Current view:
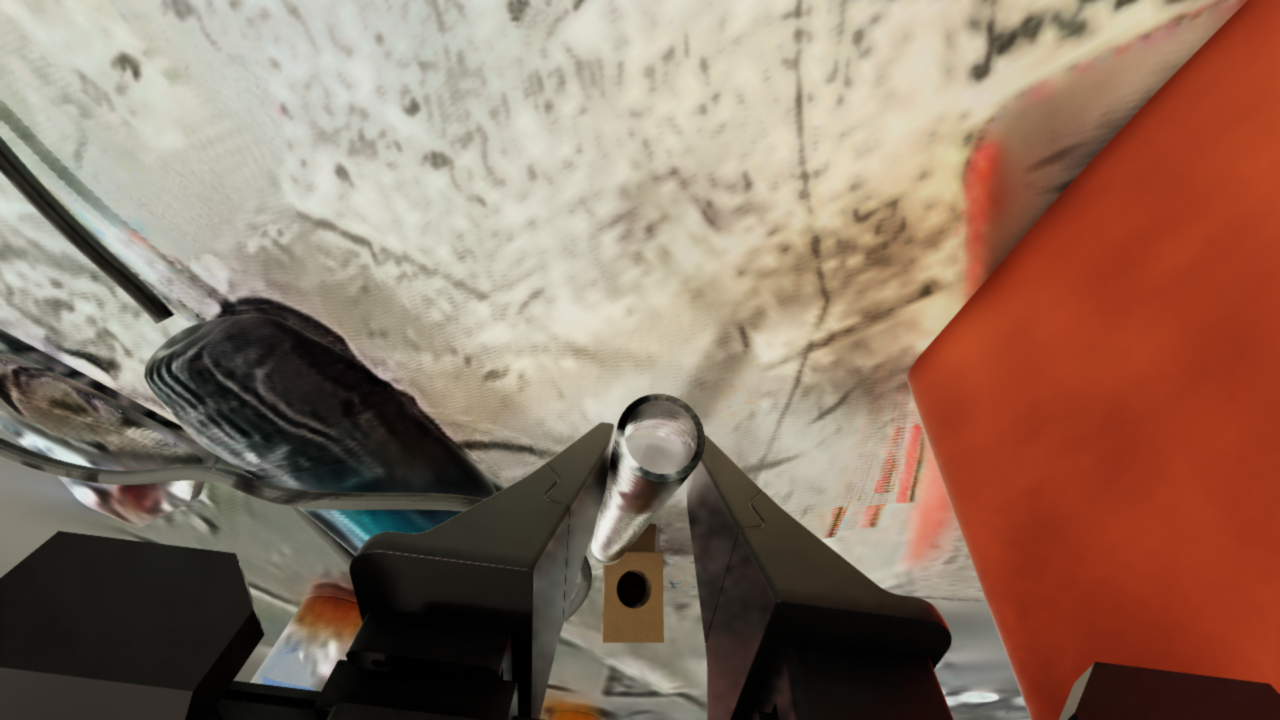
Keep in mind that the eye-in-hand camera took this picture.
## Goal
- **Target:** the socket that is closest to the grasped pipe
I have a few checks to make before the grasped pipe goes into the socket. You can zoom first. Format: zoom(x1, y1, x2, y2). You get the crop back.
zoom(520, 460, 720, 660)
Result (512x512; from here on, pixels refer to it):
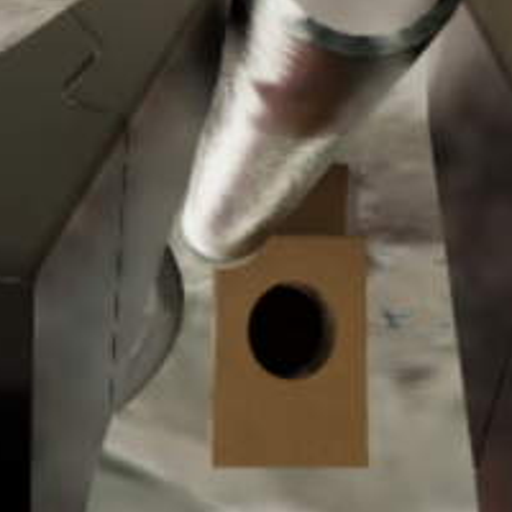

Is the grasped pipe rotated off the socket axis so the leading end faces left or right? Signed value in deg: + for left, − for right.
1

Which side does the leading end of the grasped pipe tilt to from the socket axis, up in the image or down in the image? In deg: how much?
2° down

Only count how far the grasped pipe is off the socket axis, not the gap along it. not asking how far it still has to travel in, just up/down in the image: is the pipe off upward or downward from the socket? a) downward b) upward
b

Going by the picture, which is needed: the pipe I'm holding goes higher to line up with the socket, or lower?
lower

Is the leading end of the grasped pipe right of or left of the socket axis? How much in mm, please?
18 mm left

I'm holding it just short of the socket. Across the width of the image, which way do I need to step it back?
To the right.

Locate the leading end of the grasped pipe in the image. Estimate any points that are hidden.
[225, 222]

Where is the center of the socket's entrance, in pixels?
[292, 330]

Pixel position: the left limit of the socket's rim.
[246, 330]

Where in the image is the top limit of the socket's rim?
[292, 281]

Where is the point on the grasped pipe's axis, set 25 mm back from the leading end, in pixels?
[230, 211]

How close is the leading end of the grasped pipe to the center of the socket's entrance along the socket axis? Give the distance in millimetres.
Hard to tell from nearly end-on: roughly 7 to 47 mm. A side view would settle it.

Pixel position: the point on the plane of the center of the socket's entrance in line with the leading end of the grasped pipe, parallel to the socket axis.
[223, 226]

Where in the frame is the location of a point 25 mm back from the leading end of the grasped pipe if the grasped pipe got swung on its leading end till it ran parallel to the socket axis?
[228, 215]
